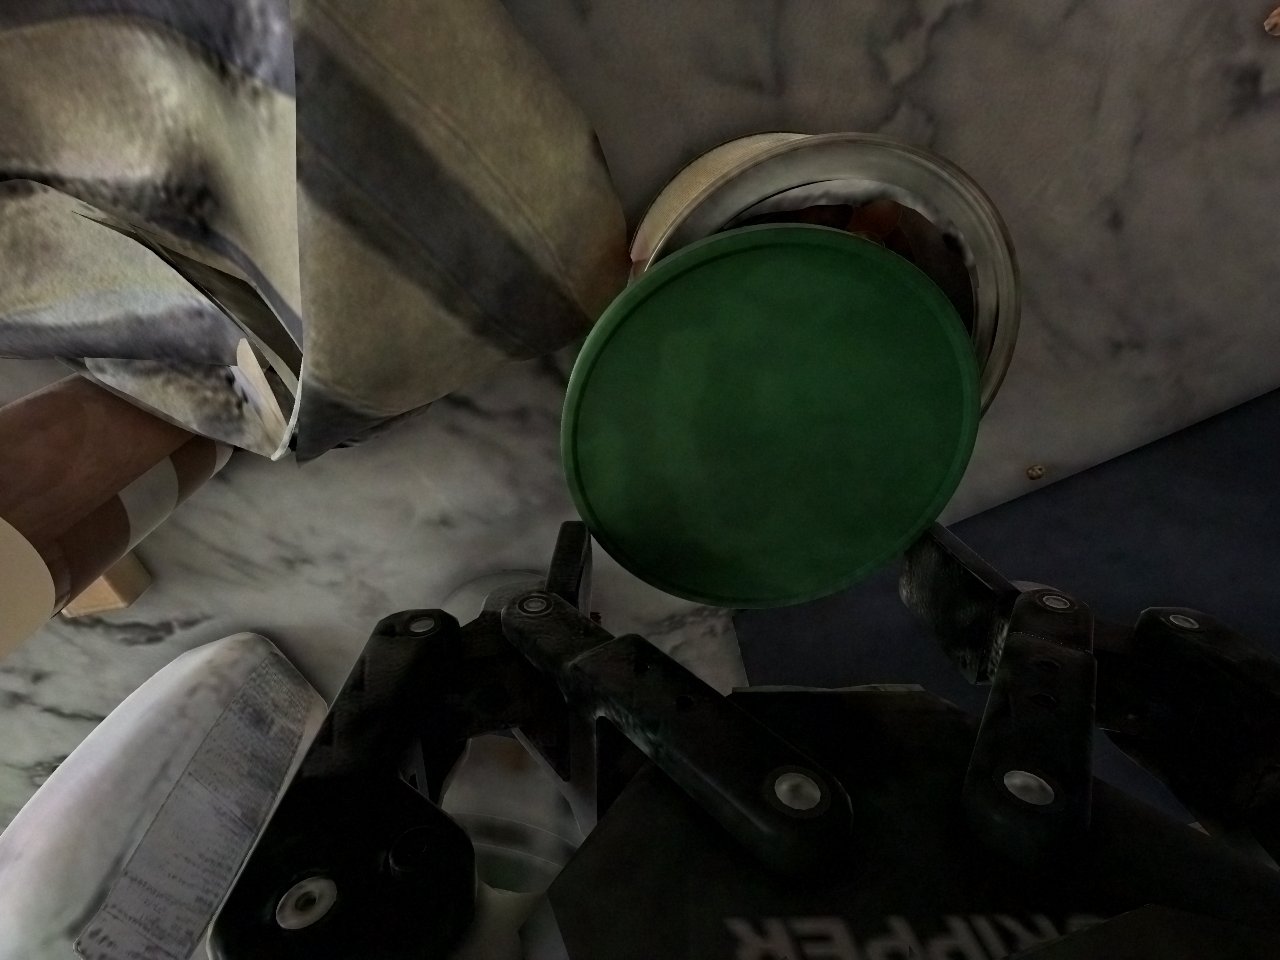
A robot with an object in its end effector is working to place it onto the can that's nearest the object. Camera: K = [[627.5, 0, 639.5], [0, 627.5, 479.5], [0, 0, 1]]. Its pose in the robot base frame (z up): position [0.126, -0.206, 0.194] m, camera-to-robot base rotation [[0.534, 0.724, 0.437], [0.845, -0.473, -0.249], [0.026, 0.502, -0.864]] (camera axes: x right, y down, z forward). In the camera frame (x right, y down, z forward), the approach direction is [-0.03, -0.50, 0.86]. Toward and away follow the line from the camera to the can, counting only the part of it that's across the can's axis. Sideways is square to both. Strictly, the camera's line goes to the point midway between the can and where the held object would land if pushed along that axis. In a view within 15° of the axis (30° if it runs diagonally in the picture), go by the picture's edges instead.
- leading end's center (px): [763, 436]
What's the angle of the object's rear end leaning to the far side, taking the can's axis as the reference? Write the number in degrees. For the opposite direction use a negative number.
-0.6
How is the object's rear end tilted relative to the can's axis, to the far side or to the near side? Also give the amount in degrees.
0.6 degrees to the near side
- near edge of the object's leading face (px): [652, 265]
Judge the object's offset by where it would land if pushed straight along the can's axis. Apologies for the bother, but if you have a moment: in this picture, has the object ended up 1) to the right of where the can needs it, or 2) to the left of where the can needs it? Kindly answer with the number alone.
2
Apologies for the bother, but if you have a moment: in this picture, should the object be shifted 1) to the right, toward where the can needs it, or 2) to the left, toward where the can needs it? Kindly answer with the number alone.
1
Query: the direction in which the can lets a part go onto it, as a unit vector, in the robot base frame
[0.00, 0.00, -1.00]
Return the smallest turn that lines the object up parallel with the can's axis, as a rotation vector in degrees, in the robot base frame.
[0, 1, 0]
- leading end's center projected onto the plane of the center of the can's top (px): [762, 434]
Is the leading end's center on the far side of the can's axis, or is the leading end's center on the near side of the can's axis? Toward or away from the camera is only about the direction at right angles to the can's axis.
far side
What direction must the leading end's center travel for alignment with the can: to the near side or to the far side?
near side
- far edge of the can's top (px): [896, 497]
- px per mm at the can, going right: 4.9
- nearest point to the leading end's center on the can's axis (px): [821, 360]
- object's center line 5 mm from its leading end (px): [767, 446]
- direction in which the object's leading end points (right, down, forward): [-0.02, -0.49, 0.87]
